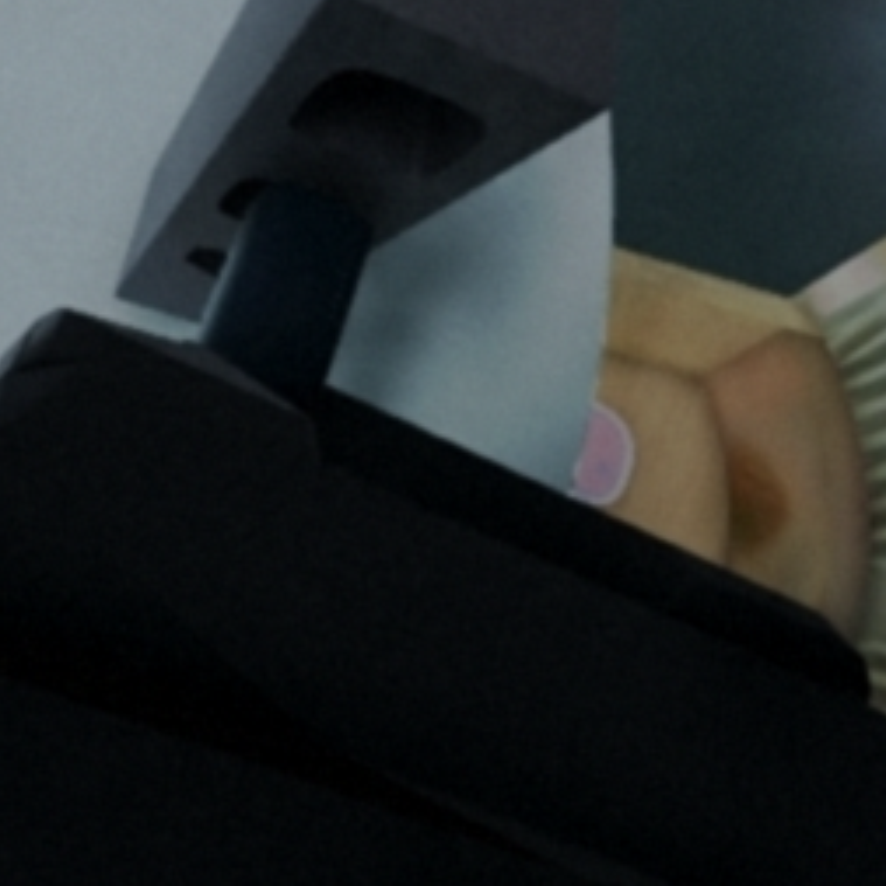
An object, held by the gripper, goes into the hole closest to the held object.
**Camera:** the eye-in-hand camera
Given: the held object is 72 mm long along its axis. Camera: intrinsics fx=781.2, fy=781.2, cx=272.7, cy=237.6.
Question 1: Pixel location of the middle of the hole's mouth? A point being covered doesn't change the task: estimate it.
(288, 213)
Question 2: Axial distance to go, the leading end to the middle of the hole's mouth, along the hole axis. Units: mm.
3.2 mm
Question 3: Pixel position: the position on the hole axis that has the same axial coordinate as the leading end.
(285, 228)
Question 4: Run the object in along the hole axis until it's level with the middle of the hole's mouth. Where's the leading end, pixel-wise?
(316, 201)
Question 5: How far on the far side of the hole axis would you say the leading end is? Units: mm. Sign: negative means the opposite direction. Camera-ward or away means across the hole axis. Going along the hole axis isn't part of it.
-8.2
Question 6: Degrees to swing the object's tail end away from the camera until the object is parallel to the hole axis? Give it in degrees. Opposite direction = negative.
4
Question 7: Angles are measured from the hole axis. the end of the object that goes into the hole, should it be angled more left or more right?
left
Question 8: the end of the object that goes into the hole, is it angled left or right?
right
